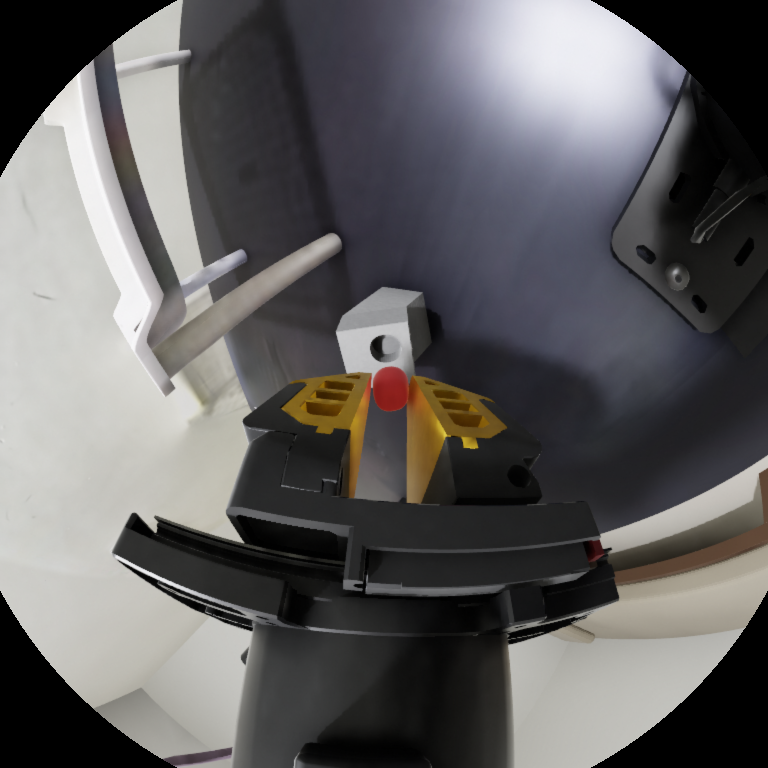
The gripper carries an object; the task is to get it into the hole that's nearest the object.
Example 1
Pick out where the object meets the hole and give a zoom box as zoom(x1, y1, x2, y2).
zoom(340, 320, 470, 450)
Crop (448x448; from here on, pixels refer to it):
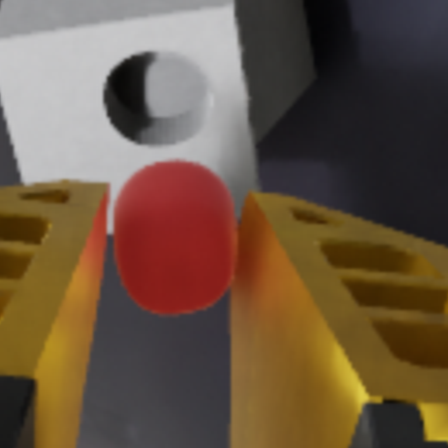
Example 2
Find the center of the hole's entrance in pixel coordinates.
[157, 99]
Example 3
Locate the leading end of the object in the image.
[174, 215]
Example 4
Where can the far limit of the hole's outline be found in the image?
[156, 147]
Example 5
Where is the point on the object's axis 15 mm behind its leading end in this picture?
[175, 264]
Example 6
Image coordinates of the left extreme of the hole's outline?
[101, 97]
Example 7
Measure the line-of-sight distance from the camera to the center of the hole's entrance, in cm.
16.6 cm
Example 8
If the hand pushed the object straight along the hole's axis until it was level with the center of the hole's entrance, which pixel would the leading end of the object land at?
[176, 98]
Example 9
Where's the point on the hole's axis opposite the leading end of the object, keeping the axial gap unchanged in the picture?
[151, 217]
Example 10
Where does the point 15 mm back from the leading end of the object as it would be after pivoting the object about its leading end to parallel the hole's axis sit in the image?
[172, 284]
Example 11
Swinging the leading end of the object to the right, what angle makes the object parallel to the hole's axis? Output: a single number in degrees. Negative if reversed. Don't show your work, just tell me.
1
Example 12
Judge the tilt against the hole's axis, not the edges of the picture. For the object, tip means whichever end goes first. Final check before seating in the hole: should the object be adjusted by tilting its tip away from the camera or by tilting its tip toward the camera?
It should be adjusted by tilting its tip 11° toward the camera.
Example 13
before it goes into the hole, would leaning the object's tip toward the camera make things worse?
no
